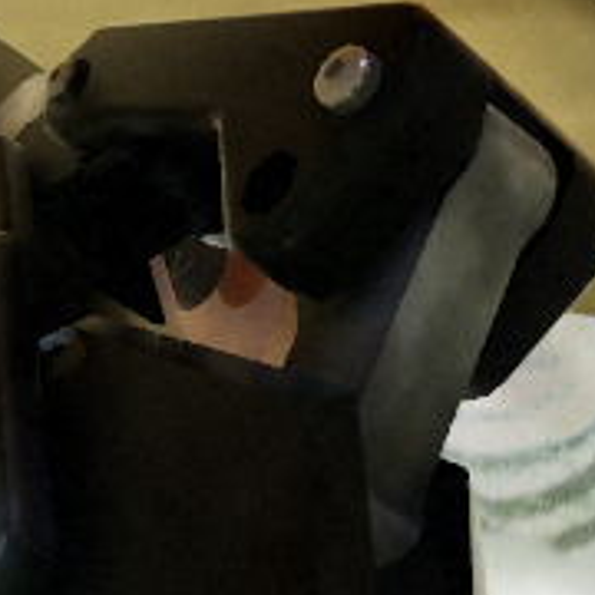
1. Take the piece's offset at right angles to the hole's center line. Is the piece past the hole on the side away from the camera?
Yes
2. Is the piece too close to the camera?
No.
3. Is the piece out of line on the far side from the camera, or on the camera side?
On the far side from the camera, 3.6 mm.
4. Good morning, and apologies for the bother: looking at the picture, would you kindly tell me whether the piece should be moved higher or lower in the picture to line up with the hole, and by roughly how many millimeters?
Higher, by 4.4 mm
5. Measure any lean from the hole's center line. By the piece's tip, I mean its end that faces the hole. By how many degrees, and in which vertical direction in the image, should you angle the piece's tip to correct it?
11° up
